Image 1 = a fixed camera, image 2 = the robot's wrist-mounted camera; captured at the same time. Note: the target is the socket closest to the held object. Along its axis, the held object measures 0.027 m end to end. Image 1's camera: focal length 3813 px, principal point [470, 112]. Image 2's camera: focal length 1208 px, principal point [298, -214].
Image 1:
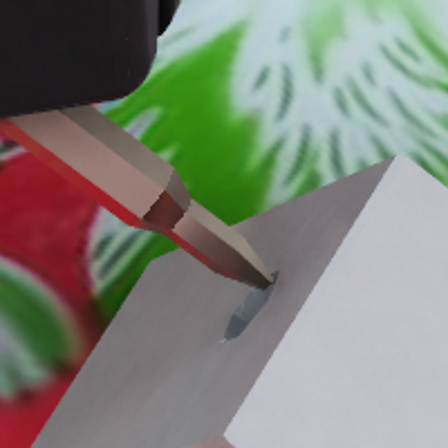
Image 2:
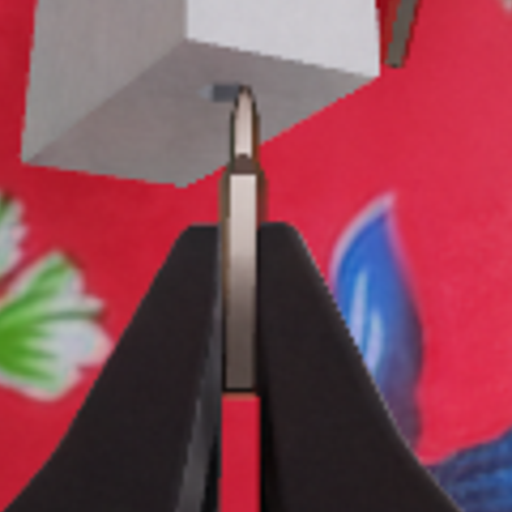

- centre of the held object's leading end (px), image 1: [268, 284]
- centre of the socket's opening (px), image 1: [250, 306]
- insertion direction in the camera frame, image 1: [0.76, 0.60, 0.25]
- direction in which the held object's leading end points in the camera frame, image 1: [0.77, 0.60, 0.23]
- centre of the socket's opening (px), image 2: [224, 92]
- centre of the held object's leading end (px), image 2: [245, 86]
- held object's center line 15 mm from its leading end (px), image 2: [242, 248]
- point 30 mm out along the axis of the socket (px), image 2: [221, 429]
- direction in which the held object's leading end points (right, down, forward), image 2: [-0.01, -0.84, 0.55]
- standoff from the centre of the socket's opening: 0.9 mm
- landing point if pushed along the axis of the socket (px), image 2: [245, 77]
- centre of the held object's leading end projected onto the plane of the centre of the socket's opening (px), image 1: [280, 293]

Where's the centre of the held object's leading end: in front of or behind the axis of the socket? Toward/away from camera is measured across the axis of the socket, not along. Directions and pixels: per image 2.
in front

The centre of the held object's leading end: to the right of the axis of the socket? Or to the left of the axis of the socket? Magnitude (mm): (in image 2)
right, 2.0 mm

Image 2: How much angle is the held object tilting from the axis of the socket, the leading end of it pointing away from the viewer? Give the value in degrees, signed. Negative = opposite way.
-1

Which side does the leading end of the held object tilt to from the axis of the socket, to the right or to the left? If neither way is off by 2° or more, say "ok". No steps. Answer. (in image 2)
ok
